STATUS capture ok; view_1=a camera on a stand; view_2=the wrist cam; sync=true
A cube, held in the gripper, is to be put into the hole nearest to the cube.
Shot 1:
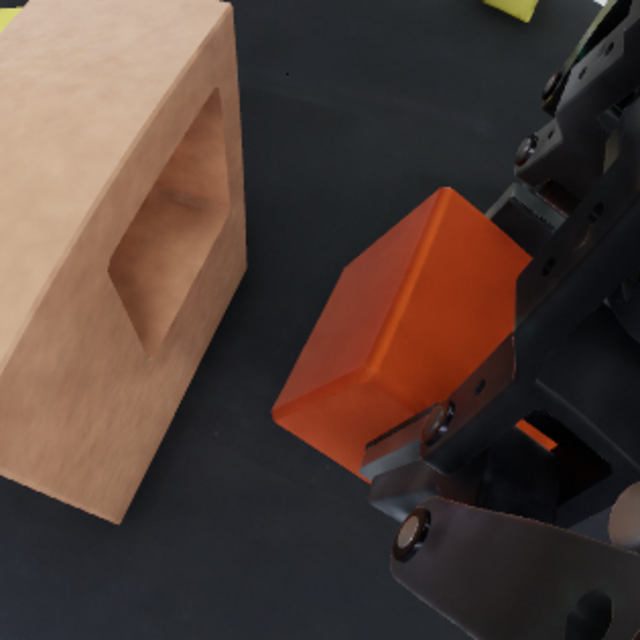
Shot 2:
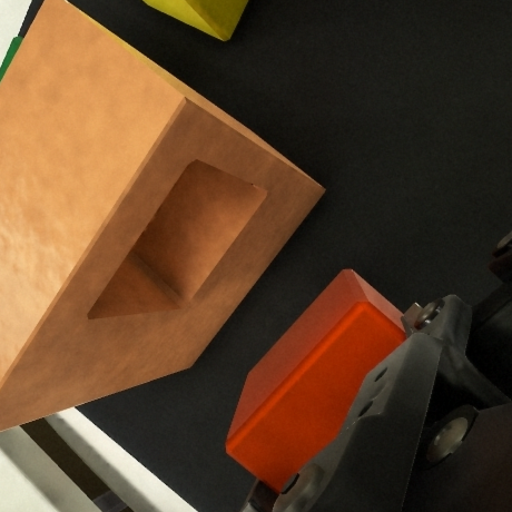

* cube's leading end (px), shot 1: [352, 305]
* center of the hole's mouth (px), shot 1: [181, 232]
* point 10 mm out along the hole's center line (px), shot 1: [222, 246]
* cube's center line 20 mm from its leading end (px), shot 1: [421, 356]
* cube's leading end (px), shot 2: [291, 344]
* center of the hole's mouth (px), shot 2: [187, 248]
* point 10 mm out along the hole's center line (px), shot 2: [211, 269]
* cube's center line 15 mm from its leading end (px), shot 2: [332, 379]
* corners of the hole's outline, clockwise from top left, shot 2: [192, 157], [269, 191], [184, 308], [83, 320]
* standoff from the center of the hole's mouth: 41 mm
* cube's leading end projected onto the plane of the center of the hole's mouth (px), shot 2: [189, 251]
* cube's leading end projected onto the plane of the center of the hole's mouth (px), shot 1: [181, 240]

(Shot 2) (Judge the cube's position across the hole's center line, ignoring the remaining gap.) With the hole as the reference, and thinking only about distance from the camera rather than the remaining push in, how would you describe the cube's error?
Further from the camera than the target

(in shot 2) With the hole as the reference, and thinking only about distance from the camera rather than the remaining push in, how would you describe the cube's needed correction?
Closer to the camera

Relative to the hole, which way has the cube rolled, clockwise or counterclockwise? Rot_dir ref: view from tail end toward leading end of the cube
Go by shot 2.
clockwise

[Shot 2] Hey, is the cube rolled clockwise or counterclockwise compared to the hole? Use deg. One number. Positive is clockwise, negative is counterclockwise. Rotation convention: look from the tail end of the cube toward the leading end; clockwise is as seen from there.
3

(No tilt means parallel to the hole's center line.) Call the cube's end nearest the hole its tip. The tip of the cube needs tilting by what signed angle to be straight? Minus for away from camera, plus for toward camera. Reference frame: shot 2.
-19°

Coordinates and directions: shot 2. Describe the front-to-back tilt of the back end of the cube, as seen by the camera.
Leaning away from the camera
